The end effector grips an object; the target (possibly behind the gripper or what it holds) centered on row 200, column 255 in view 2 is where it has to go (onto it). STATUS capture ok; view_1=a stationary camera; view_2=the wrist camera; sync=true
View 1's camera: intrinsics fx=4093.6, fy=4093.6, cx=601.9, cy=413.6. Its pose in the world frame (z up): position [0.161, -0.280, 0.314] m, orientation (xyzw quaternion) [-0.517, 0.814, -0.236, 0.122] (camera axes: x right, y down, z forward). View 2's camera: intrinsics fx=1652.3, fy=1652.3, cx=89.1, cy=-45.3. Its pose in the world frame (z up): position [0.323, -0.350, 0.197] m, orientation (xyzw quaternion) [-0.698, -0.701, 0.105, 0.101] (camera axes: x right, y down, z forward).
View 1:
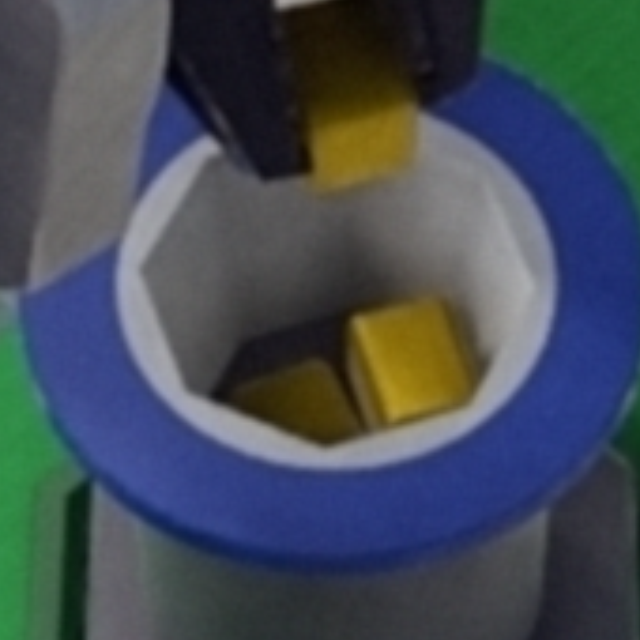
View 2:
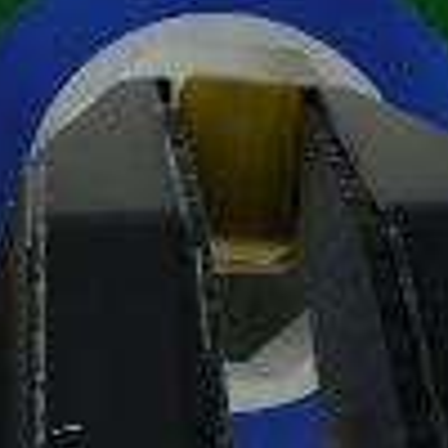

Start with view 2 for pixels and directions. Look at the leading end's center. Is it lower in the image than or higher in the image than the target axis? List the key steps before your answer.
Leading end at (230, 178), target at (255, 200)
Gap along the axis ≈ 31.9 mm
Pushed straight on, it lands at (201, 237)
Its miss has a component of 37.3 px toward the bottom of the picture
Scale that way ≈ 11.66 px/mm
Offset = 37.3 / 11.66 = 3.2 mm
Answer: lower
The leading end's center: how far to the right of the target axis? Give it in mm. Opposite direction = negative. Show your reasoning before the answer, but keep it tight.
Leading end at (230, 178), target at (255, 200)
Gap along the axis ≈ 31.9 mm
Pushed straight on, it lands at (201, 237)
Its miss has a component of 54.1 px to the left
Scale that way ≈ 11.62 px/mm
Offset = 54.1 / 11.62 = 4.7 mm
Answer: -4.7
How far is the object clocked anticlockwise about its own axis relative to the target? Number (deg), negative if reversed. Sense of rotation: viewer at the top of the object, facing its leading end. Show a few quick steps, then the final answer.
Across its leading end, its midline runs from (170, 172) to (289, 184)
Matched to the target, that would run from (170, 178) to (289, 178)
So it's rolled about 6° clockwise
Answer: -6
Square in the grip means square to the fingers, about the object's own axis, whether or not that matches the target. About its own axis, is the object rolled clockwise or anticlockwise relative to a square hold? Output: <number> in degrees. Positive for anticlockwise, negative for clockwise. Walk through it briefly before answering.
Across its leading end, its midline runs from (170, 172) to (289, 184)
Square in the fingers, that would run from (170, 179) to (289, 177)
So it's rolled about 7° clockwise
Answer: -7
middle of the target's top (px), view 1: (303, 425)
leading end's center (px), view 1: (339, 123)
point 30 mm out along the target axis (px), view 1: (295, 198)
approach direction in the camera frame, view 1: [-0.05, 0.51, 0.86]
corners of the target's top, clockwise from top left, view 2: (207, 136), (300, 137), (304, 265), (209, 265)
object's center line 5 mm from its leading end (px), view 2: (235, 165)
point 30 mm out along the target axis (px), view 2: (294, 136)
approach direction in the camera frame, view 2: [0.01, 0.29, 0.96]
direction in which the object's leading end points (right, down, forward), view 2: [0.01, 0.30, 0.95]
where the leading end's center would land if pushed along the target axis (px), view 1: (343, 369)
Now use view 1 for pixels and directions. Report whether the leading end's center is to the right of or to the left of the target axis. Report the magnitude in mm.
3.1 mm right
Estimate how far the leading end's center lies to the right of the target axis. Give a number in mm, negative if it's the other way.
3.1
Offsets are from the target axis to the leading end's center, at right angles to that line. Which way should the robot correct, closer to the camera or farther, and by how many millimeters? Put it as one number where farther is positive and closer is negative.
-4.8 mm
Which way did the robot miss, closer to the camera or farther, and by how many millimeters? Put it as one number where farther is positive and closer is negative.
+4.8 mm
